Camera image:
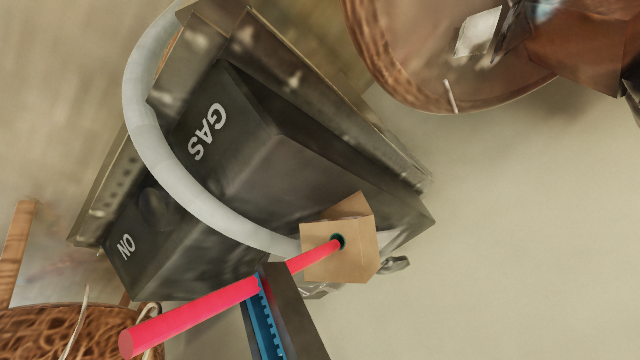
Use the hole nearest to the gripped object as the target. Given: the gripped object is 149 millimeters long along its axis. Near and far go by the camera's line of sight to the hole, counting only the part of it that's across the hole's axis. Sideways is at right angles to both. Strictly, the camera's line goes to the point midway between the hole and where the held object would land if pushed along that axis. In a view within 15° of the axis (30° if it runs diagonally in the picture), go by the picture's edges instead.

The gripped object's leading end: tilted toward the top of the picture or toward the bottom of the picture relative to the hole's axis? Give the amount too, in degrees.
1° up
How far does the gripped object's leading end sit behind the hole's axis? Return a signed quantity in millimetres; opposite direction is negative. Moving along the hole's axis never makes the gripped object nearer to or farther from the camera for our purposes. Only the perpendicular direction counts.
2
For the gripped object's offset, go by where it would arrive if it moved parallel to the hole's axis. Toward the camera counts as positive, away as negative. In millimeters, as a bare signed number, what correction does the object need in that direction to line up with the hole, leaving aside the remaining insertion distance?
2
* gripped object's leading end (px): (334, 245)
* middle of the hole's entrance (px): (337, 241)
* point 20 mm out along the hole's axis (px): (327, 245)
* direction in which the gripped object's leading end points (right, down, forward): [0.45, 0.06, 0.89]
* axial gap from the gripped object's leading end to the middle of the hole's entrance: 3 mm
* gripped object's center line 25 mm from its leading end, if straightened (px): (321, 251)
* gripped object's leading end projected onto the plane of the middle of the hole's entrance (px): (336, 244)
